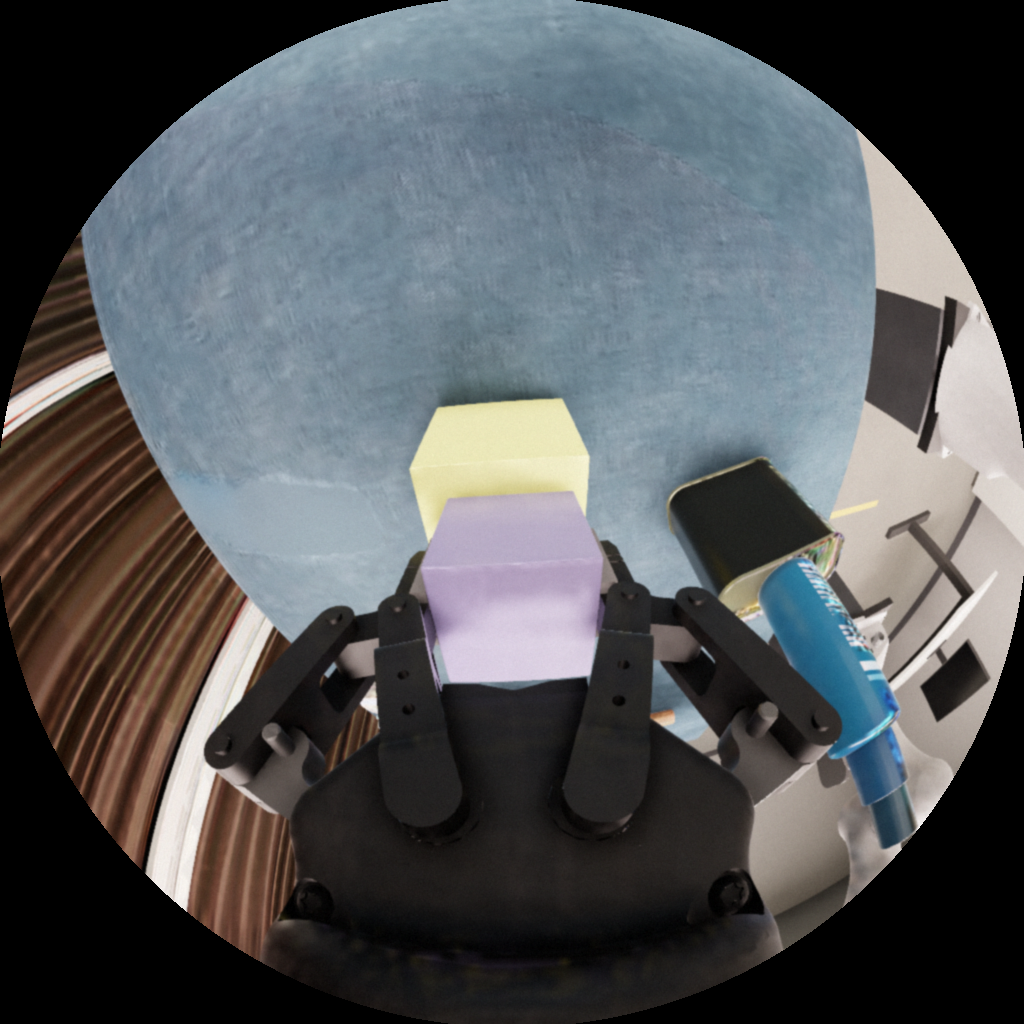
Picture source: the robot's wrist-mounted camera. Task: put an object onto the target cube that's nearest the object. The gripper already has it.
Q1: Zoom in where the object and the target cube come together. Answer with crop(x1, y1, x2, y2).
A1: crop(340, 370, 740, 770)
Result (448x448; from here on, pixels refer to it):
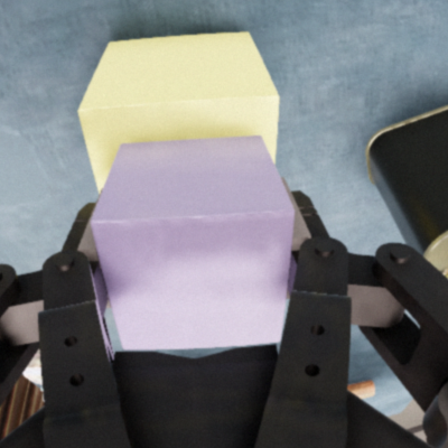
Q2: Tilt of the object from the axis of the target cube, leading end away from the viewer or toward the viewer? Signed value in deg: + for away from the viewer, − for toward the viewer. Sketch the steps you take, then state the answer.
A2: If it were straight, the object would be seen about 43° from end-on
It's seen about 31° from end-on
Its rear end leans 43 - 31 = 12° toward the viewer, so its leading end points away from the viewer
=> +12
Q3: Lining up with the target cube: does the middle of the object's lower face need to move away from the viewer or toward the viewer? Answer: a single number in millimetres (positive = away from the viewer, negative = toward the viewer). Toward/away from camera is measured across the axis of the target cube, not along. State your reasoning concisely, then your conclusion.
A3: Leading end at (194, 200), target cube at (184, 182)
Gap along the axis ≈ 7.3 mm
Pushed straight on, it lands at (194, 187)
Its miss has a component of 5.9 px away from the viewer
Scale that way ≈ 1.96 px/mm
Offset = 5.9 / 1.96 = 3.0 mm
=> -3.0
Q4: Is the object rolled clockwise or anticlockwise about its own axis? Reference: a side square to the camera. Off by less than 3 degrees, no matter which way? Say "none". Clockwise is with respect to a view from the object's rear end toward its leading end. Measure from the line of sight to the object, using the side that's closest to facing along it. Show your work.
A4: Across its leading end, its midline runs from (129, 203) to (260, 196)
Square to the camera, that would run from (129, 201) to (260, 198)
So it's rolled about 2° anticlockwise
=> none
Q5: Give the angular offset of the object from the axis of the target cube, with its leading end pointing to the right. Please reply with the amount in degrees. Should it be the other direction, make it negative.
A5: +1
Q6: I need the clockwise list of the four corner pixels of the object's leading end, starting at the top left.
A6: (120, 142), (261, 134), (259, 248), (137, 255)
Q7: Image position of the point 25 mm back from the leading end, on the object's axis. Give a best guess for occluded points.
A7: (195, 239)
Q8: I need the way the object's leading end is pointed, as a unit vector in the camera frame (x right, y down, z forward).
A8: [-0.01, -0.42, 0.91]
